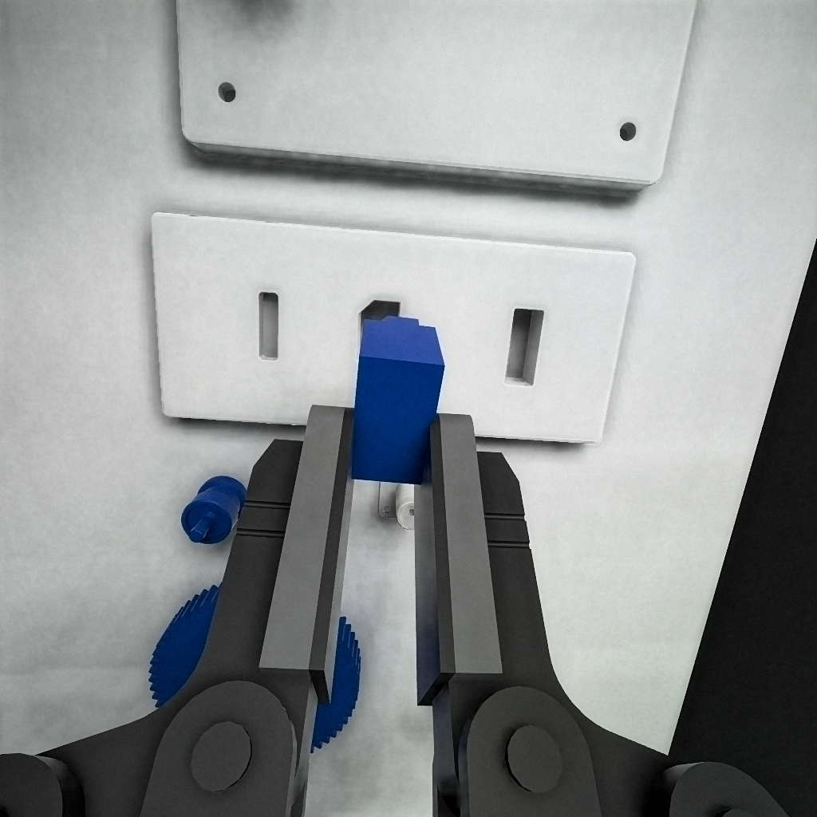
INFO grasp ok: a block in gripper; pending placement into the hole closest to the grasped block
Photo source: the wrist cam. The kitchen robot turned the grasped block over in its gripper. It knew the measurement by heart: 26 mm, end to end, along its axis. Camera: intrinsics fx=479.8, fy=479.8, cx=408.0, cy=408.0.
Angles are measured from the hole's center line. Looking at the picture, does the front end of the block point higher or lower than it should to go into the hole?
higher

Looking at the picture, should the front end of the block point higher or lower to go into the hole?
lower

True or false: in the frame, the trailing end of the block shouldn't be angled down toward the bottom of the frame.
True

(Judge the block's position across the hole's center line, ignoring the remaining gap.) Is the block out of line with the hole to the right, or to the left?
right

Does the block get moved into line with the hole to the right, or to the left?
left

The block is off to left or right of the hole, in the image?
Right
